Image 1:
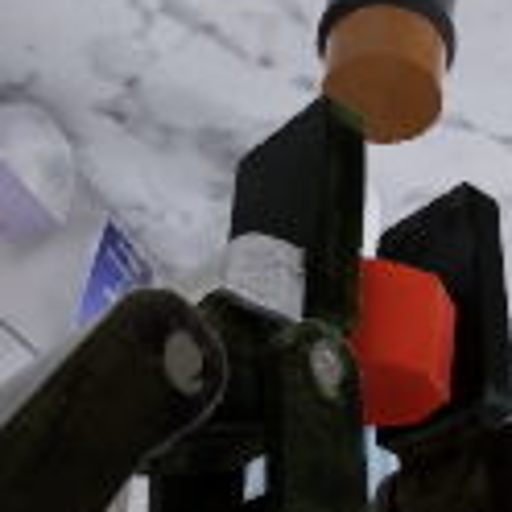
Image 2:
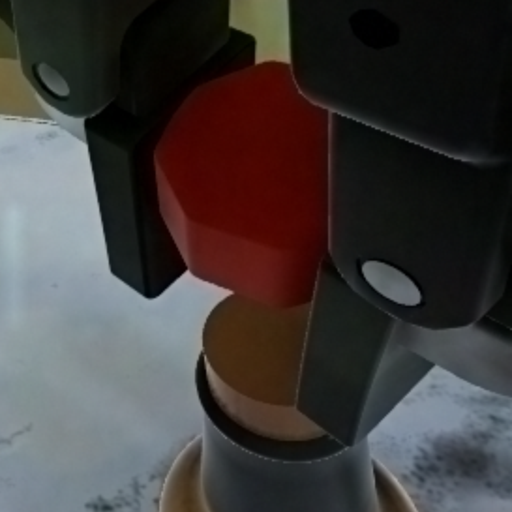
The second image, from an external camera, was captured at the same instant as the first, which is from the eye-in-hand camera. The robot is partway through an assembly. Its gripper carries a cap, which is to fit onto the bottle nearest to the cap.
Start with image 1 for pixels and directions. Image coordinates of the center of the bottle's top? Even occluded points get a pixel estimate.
[381, 100]

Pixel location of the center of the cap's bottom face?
[367, 300]

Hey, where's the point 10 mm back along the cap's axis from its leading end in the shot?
[363, 366]

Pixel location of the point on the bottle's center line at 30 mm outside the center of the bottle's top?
[369, 244]

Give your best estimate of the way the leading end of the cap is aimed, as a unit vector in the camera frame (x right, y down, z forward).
[0.04, -0.80, 0.60]

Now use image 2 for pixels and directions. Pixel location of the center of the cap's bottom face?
[276, 210]

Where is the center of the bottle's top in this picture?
[277, 342]

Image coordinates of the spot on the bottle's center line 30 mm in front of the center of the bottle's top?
[271, 217]

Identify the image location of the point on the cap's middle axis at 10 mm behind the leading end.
[276, 163]

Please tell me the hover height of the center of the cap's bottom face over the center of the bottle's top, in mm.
36.7 mm

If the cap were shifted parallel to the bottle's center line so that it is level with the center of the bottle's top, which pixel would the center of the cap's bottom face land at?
[282, 368]

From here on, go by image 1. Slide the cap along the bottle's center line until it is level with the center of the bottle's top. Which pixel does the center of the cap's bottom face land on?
[382, 119]

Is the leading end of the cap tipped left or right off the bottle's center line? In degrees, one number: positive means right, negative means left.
-0.8

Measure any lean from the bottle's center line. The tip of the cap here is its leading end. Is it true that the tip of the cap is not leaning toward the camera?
No

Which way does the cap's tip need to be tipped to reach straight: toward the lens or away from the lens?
Away from the lens, by 7.9°.

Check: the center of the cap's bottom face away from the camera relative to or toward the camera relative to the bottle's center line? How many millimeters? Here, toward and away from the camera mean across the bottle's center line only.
away, 4.3 mm

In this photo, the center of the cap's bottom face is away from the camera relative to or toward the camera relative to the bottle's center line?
away
